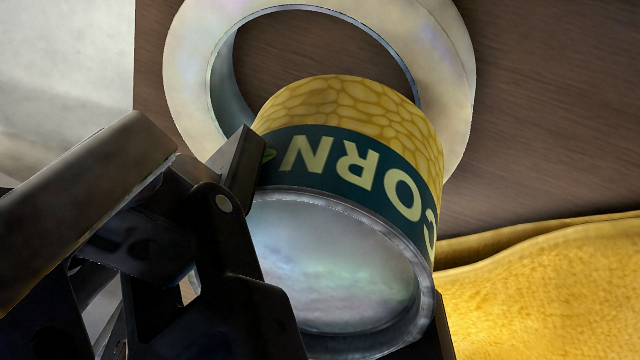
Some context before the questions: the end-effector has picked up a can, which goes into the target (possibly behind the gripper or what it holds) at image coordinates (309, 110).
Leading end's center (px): [345, 159]
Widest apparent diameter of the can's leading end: 196 px
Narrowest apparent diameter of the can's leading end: 153 px
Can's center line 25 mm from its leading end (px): [329, 210]
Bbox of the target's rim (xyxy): [210, 9, 417, 191]
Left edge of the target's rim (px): [210, 70]
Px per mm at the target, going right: 2.8
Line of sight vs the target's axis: 36°
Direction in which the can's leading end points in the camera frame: [0.22, -0.62, 0.75]
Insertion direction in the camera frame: [0.23, -0.62, 0.75]
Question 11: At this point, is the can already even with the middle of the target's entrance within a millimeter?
No
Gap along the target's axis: 25.1 mm
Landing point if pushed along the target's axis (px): [359, 117]
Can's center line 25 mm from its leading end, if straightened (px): [328, 210]
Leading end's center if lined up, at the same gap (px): [291, 150]
